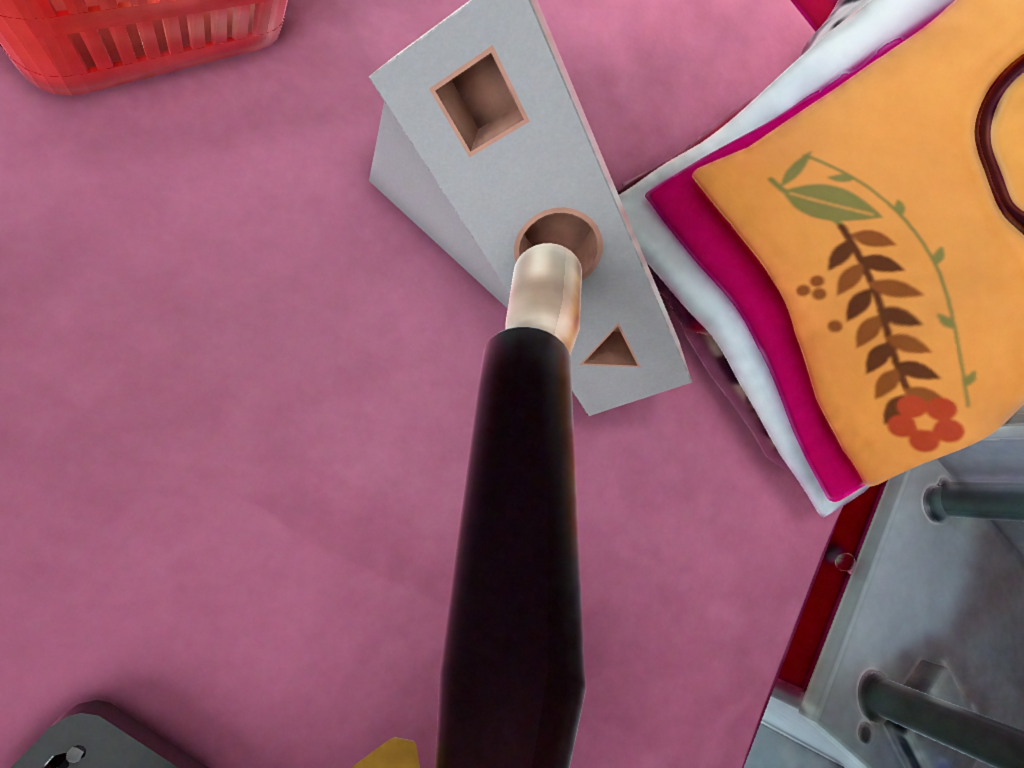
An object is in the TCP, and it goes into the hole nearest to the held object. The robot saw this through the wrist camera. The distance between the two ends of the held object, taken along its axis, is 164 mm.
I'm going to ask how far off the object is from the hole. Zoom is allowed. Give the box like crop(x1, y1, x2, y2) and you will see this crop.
crop(380, 150, 710, 480)
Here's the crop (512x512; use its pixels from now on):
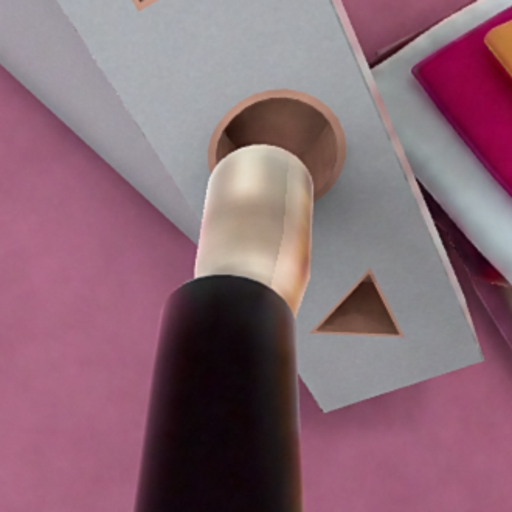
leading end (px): (259, 189)
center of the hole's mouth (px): (276, 155)
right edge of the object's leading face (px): (312, 187)
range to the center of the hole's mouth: 18.6 cm
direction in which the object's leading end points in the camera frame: [0.06, -0.70, 0.71]
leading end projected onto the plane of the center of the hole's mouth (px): (259, 155)
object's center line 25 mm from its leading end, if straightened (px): (259, 253)
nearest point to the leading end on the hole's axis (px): (277, 189)

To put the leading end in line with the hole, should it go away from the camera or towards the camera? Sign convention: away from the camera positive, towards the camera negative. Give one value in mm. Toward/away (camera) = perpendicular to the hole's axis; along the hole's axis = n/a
0.3

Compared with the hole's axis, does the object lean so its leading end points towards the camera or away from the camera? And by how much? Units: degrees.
2 degrees towards

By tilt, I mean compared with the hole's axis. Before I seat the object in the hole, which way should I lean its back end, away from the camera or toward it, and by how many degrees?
Toward the camera, by 2 degrees.
